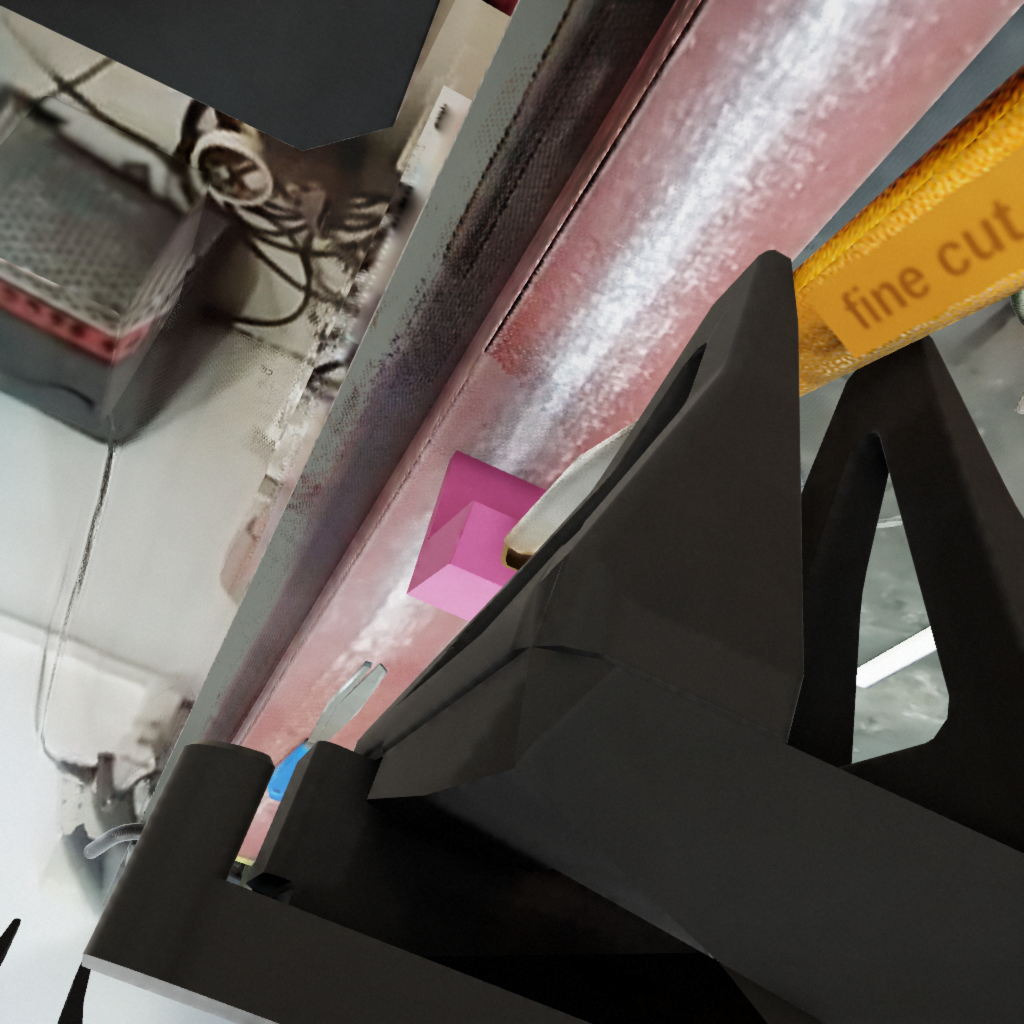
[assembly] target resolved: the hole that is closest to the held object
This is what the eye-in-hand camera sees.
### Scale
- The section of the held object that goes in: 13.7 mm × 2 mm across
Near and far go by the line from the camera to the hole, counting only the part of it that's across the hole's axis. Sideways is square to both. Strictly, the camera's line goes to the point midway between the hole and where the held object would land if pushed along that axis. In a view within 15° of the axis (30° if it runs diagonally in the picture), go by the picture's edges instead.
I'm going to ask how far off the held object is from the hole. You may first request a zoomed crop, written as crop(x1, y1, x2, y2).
crop(420, 460, 680, 720)
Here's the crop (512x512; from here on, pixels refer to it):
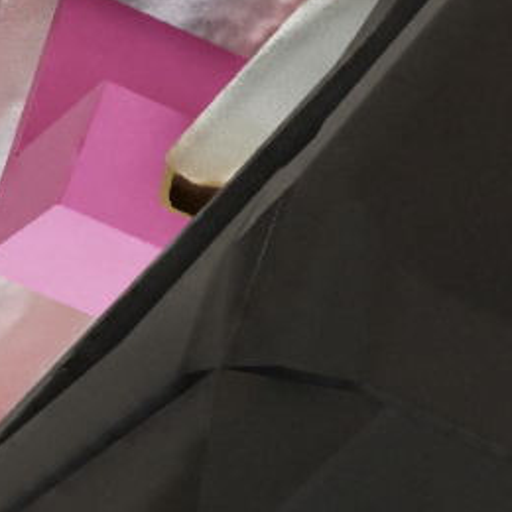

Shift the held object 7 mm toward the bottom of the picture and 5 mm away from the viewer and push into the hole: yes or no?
Yes. It's already straight, so go ahead.

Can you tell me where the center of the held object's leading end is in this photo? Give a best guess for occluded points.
(188, 174)

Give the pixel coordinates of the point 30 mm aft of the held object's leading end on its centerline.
(269, 118)

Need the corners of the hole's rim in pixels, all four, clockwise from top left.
(184, 146), (321, 207), (301, 264), (162, 203)

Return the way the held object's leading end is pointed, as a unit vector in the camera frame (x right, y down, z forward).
[-0.30, 0.24, 0.92]

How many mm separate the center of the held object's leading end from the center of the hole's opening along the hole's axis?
2 mm

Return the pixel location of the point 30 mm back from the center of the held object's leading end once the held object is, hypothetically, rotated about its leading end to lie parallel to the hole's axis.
(269, 123)

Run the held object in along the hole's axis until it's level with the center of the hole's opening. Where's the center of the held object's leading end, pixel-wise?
(184, 176)

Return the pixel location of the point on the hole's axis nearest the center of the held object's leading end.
(247, 203)
